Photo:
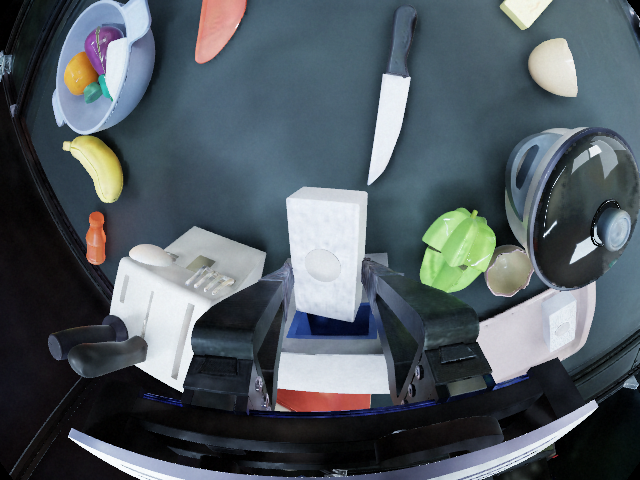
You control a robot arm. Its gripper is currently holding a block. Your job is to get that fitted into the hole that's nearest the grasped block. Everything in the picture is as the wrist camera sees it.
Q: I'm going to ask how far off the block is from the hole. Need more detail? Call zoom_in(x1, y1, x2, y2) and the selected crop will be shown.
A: zoom_in(210, 100, 460, 350)
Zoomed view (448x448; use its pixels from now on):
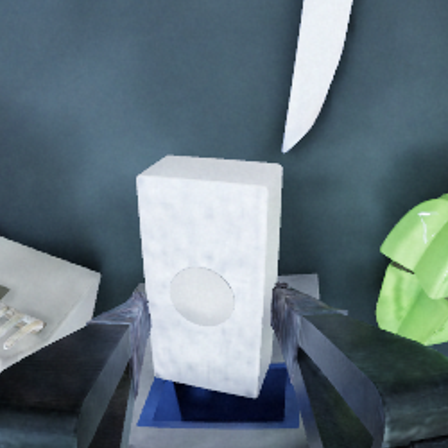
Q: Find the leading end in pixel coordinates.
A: (213, 369)
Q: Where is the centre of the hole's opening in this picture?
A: (221, 394)
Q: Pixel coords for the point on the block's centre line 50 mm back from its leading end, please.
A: (212, 239)
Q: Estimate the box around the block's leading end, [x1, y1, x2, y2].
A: [154, 343, 271, 399]
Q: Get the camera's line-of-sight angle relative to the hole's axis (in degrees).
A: 48°
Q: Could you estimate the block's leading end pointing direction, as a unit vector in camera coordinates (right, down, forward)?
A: [0.03, 0.89, 0.46]
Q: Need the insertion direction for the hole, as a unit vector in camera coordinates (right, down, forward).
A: [0.16, 0.90, 0.42]
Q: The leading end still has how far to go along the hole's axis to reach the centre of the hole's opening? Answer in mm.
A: 3 mm
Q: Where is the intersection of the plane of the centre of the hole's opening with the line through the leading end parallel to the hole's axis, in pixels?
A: (214, 375)
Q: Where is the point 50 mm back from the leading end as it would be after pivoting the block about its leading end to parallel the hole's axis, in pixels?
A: (190, 238)
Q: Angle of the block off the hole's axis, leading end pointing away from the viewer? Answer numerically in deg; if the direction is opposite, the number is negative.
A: +3
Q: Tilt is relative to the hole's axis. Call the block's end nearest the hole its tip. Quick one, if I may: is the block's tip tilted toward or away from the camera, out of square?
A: Away
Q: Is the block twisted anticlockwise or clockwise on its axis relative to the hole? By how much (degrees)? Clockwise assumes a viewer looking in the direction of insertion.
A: Clockwise, 9°
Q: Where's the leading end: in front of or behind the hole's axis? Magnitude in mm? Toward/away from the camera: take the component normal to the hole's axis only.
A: Behind, 11 mm
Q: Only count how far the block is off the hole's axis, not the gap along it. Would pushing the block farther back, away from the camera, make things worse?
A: Yes
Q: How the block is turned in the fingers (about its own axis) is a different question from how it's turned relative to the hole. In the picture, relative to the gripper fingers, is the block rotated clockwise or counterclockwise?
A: It's rotated clockwise.
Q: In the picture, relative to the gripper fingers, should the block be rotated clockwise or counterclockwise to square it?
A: It should be rotated counterclockwise.
